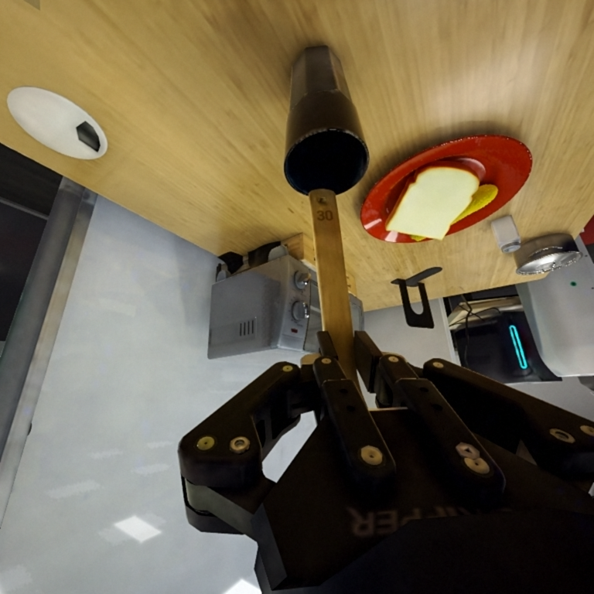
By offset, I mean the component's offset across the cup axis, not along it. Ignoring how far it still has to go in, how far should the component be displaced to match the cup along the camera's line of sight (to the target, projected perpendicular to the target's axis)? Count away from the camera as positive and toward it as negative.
-10 mm
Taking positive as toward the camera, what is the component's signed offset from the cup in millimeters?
-10 mm
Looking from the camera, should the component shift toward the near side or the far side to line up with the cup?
Near side
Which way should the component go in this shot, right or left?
It should go right.
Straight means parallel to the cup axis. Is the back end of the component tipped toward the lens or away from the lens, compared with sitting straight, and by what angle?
Toward the lens, 7°
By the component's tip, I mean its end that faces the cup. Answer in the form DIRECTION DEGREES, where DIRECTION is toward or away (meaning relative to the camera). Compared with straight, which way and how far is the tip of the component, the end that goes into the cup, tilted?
away 7
